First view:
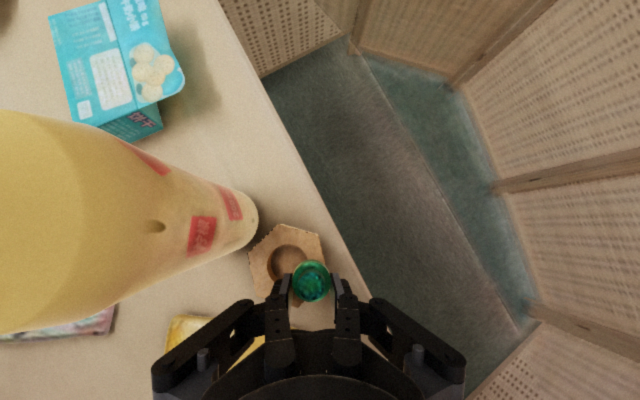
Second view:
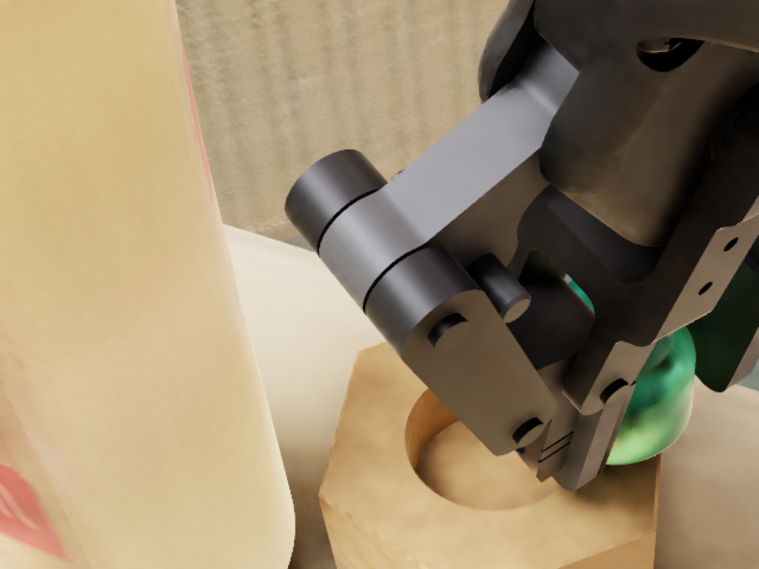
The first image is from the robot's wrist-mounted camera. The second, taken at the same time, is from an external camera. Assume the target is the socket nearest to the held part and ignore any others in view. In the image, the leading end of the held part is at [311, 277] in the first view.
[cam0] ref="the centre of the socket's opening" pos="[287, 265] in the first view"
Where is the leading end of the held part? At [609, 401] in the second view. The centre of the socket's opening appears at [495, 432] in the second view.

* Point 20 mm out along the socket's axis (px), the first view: [284, 269]
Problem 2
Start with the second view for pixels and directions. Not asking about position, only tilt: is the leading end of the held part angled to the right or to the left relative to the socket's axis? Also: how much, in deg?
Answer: Left, 1 deg
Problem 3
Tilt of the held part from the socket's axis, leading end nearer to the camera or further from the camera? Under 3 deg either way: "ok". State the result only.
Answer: ok
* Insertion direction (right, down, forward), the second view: [0.11, 0.68, 0.72]
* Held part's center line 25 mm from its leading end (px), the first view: [311, 285]
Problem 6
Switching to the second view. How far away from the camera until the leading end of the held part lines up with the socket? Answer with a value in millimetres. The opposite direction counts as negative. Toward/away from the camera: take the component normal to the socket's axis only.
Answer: -5.1
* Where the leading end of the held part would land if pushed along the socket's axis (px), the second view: [609, 410]
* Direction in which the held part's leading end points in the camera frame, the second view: [0.10, 0.68, 0.72]
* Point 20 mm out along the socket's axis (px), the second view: [490, 369]
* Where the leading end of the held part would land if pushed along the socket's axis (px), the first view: [311, 277]
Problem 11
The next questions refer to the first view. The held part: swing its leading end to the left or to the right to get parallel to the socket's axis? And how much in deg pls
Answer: Right, 1 deg
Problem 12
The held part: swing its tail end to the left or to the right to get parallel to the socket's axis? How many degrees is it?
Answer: Left, 1 deg
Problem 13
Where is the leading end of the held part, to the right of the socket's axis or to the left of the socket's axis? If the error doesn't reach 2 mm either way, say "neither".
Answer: Right
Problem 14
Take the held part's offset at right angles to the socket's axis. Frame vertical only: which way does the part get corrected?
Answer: Toward the top
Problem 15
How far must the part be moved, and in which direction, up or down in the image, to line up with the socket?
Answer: 10.1 mm up
